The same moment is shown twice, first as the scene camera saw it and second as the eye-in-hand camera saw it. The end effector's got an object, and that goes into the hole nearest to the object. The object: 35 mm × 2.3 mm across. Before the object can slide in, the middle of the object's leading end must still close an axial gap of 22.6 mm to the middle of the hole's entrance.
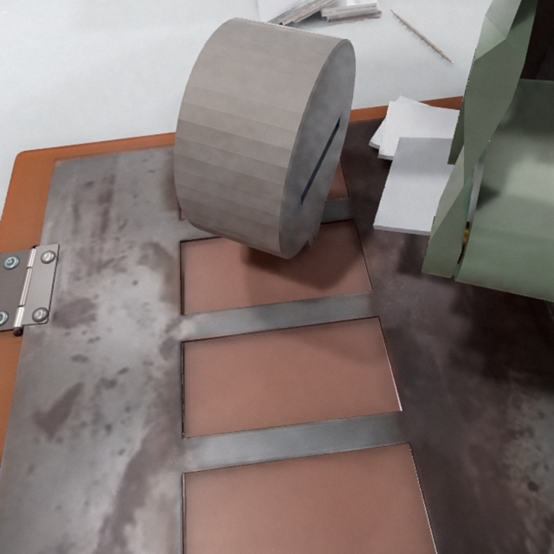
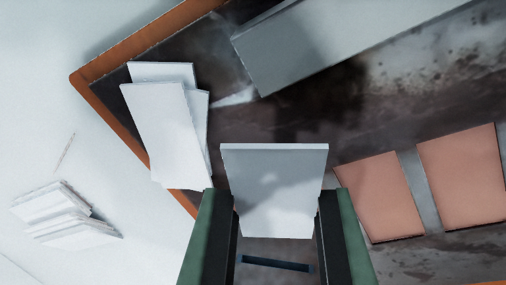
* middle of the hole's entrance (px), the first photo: (321, 159)
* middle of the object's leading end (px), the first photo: (387, 181)
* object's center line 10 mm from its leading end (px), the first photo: (419, 183)
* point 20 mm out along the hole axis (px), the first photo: (380, 175)
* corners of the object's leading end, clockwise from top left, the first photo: (399, 137), (400, 141), (374, 228), (373, 224)
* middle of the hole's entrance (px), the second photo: (274, 263)
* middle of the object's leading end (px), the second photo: (276, 235)
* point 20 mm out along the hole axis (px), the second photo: (276, 241)
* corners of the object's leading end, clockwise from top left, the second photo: (243, 232), (311, 234), (311, 239), (243, 236)
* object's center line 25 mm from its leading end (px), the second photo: (276, 214)
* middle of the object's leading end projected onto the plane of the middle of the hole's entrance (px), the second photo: (275, 260)
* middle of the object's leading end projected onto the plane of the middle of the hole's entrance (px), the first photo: (321, 162)

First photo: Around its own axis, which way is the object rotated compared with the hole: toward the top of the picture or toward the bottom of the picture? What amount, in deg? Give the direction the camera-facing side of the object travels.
5.5 degrees down

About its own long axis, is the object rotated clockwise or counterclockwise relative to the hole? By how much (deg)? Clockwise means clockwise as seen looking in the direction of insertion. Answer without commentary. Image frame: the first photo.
5.5 degrees counterclockwise

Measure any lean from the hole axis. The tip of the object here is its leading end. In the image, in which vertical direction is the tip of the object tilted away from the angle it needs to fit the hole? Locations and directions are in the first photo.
Down

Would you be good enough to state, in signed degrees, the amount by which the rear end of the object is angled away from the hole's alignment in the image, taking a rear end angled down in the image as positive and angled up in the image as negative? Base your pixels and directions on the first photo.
-11.0°

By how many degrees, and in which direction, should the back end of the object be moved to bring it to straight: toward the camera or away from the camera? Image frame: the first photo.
10.1°, away from the camera

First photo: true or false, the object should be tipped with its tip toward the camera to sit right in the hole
true

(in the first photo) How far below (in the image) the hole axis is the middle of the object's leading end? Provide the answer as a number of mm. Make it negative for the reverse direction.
1.1

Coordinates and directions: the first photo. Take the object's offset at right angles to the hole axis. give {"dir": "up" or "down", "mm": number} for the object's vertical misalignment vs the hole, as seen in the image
{"dir": "down", "mm": 1.1}

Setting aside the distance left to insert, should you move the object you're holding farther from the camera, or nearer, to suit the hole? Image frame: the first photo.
Nearer

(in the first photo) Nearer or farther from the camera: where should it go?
nearer
